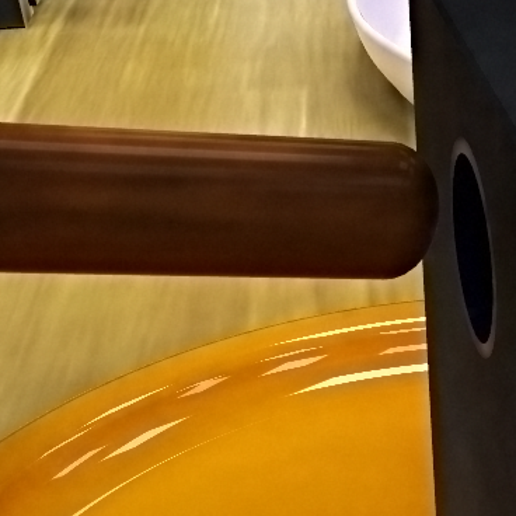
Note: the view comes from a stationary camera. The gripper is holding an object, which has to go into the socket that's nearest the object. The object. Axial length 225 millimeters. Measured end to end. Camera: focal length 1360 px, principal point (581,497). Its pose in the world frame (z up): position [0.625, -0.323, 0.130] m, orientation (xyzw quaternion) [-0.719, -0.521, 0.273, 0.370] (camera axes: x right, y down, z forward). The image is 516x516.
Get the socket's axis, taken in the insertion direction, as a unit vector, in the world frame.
[0.00, 1.00, 0.00]
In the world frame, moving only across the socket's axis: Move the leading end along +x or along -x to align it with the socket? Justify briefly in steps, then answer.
Move down in the image ≈ 4.0 mm, along [0.42, 0.00, -0.91]
Move farther from the camera ≈ 3.2 mm, along [-0.91, 0.00, -0.42]
x: 4.0 × 0.42 + 3.2 × -0.91 = -1.2 mm
Answer: -x
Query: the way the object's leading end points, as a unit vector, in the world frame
[0.03, 0.98, -0.17]
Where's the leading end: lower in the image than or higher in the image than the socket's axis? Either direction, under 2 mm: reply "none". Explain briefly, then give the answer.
Leading end at (438,213), socket at (472,250)
Gap along the axis ≈ 3.4 mm
Pushed straight in, it lands at (472,208)
Its miss has a component of 41.7 px up in the image
Scale that way ≈ 10.37 px/mm
Offset = 41.7 / 10.37 = 4.0 mm
Answer: Higher
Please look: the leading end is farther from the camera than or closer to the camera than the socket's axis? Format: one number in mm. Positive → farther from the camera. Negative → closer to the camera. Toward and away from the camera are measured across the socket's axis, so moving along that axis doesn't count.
-3.2
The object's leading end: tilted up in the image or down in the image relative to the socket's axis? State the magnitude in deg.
10° down
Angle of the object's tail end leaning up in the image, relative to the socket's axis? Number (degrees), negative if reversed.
10
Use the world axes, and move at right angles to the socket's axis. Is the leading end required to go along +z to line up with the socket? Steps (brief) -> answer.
Move down in the image ≈ 4.0 mm, along [0.42, 0.00, -0.91]
Move farther from the camera ≈ 3.2 mm, along [-0.91, 0.00, -0.42]
z: 4.0 × -0.91 + 3.2 × -0.42 = -5.0 mm
Answer: No
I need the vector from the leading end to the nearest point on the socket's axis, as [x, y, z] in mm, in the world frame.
[-1.2, 0.0, -5.0]
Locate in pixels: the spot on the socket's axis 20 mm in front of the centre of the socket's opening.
(270,279)
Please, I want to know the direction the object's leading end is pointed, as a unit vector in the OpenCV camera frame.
[0.95, -0.02, 0.32]
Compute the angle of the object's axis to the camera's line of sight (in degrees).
78
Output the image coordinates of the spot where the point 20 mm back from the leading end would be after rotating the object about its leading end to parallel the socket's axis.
(227,241)
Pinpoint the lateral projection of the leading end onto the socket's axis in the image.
(438,255)
